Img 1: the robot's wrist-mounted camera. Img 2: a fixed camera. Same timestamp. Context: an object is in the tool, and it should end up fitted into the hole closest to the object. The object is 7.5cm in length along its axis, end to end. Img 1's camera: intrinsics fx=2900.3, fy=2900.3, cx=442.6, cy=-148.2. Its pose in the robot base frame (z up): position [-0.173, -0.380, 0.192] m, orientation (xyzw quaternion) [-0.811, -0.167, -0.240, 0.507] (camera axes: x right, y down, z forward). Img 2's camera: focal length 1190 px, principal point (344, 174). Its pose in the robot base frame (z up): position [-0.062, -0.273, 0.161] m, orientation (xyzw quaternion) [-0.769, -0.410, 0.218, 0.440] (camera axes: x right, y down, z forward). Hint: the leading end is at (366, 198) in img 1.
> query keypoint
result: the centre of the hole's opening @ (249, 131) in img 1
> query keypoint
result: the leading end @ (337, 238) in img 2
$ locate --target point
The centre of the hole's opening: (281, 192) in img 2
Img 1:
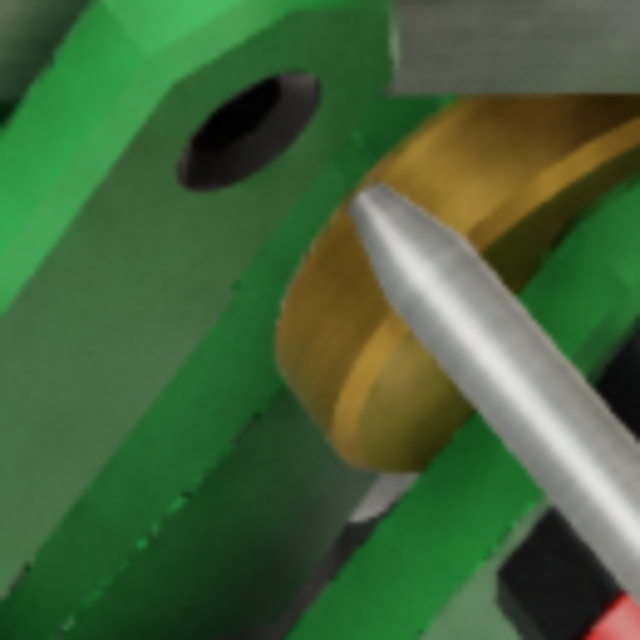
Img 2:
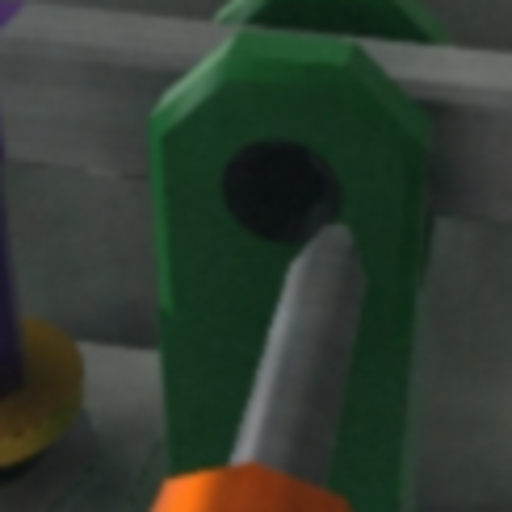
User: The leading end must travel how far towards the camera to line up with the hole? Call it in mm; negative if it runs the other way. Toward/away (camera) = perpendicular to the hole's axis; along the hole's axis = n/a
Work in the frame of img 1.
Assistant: 5
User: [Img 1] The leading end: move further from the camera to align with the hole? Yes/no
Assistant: No
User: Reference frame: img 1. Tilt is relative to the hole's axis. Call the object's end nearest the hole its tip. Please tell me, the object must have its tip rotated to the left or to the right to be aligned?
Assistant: To the right.
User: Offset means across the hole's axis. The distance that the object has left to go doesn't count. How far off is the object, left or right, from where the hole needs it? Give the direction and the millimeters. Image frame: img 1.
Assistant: 3 mm right
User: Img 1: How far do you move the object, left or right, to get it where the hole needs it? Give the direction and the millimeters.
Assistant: 3 mm left
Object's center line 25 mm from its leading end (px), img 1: (622, 504)
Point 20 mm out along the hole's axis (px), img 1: (435, 378)
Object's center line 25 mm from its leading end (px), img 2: (283, 452)
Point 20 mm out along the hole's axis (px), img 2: (221, 336)
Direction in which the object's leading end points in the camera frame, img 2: [0.13, -0.49, 0.86]
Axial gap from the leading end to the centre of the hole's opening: 6 mm
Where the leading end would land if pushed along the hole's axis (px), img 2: (350, 198)
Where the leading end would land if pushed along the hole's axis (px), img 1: (312, 128)
